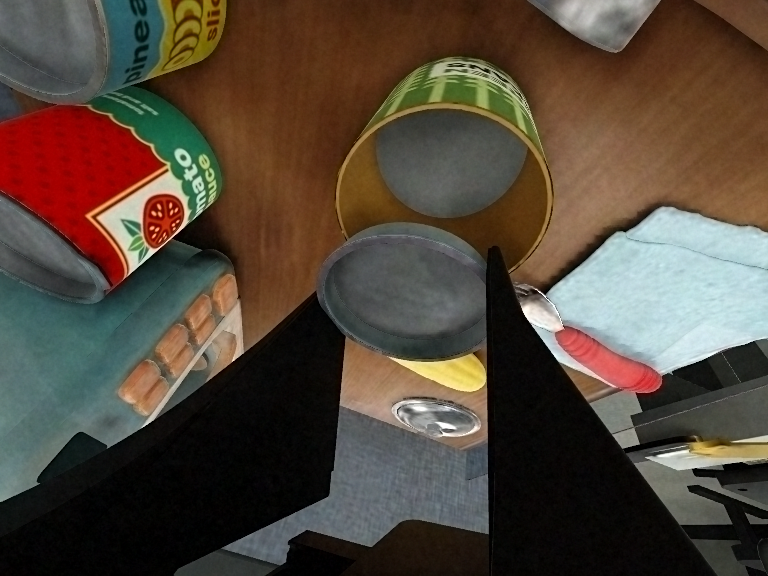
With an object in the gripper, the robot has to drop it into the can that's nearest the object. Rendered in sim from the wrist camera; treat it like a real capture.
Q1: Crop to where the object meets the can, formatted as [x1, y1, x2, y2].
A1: [320, 40, 760, 480]
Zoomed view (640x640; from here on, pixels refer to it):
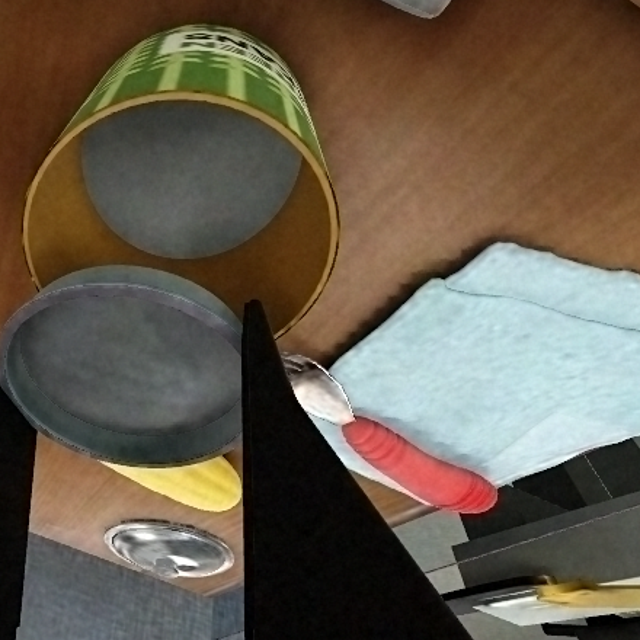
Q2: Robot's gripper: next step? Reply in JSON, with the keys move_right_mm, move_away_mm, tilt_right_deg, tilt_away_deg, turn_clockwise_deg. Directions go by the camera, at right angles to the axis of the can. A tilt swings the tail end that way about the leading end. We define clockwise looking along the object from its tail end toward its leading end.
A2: {"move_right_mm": 3.7, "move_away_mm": -29.0, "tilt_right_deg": 0, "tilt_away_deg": 0, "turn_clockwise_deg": 0}
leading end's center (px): (130, 363)
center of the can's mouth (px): (167, 263)
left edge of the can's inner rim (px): (26, 238)
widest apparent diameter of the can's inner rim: 305 px
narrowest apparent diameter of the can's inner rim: 262 px
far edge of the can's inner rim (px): (145, 361)
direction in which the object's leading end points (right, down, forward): [0.21, -0.71, 0.67]
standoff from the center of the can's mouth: 2.8 mm
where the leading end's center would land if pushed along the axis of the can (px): (132, 355)
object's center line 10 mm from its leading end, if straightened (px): (123, 393)
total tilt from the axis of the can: 0 degrees
